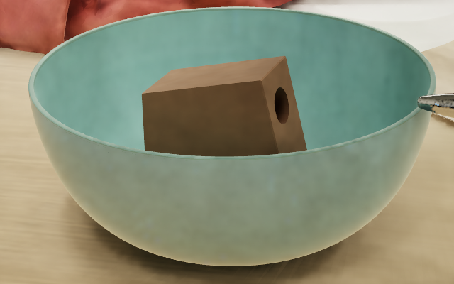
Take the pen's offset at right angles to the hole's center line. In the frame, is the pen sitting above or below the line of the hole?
Below

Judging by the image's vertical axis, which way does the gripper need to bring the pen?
Up

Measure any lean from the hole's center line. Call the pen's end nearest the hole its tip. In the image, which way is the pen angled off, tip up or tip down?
Tip up

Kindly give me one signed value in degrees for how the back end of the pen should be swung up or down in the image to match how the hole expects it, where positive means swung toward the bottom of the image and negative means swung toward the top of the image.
-11°

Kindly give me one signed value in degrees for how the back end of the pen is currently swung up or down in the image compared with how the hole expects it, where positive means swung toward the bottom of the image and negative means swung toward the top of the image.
+11°

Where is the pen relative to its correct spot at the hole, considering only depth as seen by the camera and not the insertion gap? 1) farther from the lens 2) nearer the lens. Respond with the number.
1
